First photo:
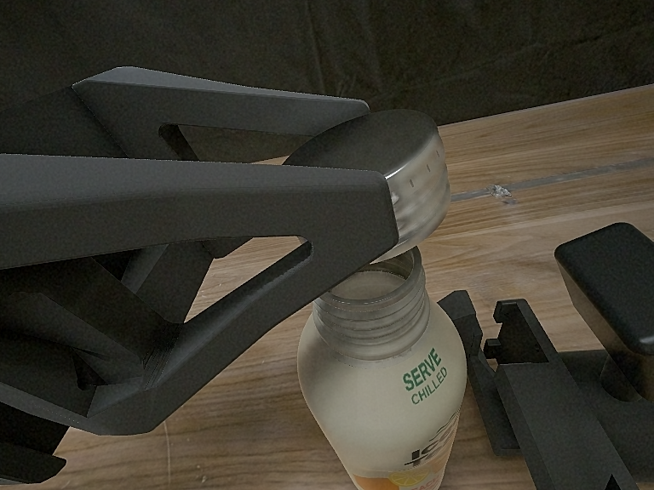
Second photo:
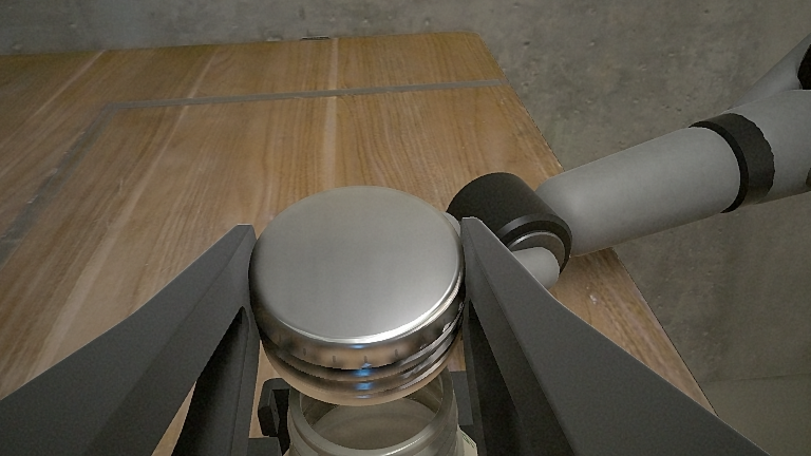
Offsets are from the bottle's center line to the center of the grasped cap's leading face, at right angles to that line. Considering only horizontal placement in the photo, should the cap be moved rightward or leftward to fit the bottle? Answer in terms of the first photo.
It should be moved leftward.
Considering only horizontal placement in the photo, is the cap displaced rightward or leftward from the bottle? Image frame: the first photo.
It's displaced rightward.
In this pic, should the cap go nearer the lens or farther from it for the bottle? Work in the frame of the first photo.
Nearer
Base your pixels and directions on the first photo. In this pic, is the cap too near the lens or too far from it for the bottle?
Too far
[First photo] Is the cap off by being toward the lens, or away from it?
Away from the lens, 0.7 mm.
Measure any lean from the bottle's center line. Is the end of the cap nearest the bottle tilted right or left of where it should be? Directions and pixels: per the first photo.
right
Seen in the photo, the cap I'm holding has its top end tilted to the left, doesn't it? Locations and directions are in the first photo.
Yes
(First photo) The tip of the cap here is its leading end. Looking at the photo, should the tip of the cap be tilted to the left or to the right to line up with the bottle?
To the left.
